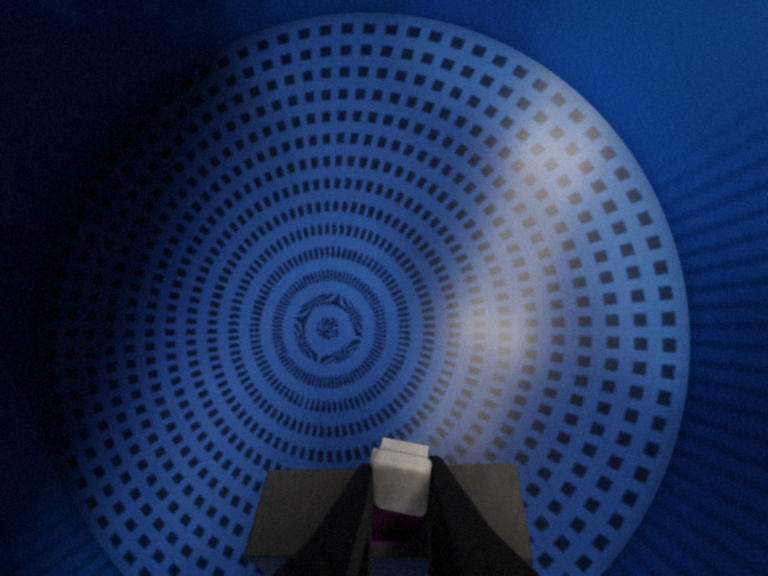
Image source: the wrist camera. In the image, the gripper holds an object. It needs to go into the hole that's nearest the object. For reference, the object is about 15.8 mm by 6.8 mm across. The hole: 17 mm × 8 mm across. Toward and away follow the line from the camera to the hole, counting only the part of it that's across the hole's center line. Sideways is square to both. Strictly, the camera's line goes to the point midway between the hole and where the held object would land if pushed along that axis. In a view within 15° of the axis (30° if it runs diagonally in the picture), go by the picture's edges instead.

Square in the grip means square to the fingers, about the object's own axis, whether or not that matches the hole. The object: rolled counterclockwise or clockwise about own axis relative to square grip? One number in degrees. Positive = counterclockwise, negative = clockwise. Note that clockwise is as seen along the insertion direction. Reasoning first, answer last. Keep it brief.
Across its leading end, its midline runs from (377, 495) to (426, 506)
Square in the fingers, that would run from (376, 500) to (426, 501)
So it's rolled about 10° clockwise
Answer: -10

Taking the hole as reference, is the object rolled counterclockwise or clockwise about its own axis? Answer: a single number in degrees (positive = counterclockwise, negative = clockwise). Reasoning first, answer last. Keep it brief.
Across its leading end, its midline runs from (377, 495) to (426, 506)
Matched to the hole, that would run from (376, 499) to (426, 502)
So it's rolled about 8° clockwise
Answer: -8

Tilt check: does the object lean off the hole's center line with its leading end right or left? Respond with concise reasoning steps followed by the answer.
Leading end at (401, 501)
20 mm back along its center line: (402, 461)
If it were straight, that would be at (386, 464)
The difference has a component of 16.2 px right
At about 4.37 px/mm, that's 16.2 / 4.37 = 3.7 mm
Its tail end leans asin(3.7 / 20) = 11° that way, so its leading end points left
Answer: left

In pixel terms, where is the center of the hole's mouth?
(386, 525)

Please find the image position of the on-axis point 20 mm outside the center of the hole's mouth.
(370, 493)

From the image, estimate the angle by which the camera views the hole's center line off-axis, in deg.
23°

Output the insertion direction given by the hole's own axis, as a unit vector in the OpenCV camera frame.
[0.20, 0.74, 0.64]

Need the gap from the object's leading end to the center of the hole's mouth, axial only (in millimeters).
8.7 mm

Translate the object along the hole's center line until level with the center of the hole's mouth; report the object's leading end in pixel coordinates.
(407, 514)

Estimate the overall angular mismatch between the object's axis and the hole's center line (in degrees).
11°
